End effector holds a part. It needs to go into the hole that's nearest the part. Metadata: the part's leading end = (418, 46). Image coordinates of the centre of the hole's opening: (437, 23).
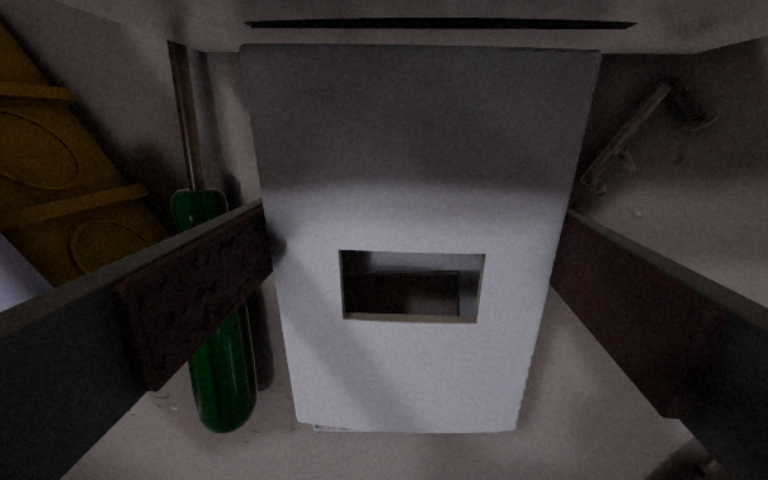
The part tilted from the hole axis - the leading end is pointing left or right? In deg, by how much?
1° right
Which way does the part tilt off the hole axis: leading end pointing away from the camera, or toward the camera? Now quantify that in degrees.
3° toward
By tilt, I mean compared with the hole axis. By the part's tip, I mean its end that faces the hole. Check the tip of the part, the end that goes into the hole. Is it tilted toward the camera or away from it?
Toward the camera
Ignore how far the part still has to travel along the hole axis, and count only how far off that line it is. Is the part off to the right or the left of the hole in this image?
The left
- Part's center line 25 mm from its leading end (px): (414, 162)
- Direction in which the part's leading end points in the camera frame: [0.02, -0.92, -0.39]
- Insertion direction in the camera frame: [0.01, -0.94, -0.33]
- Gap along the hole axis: 4 mm
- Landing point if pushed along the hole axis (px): (419, 26)
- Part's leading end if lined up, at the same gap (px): (437, 43)
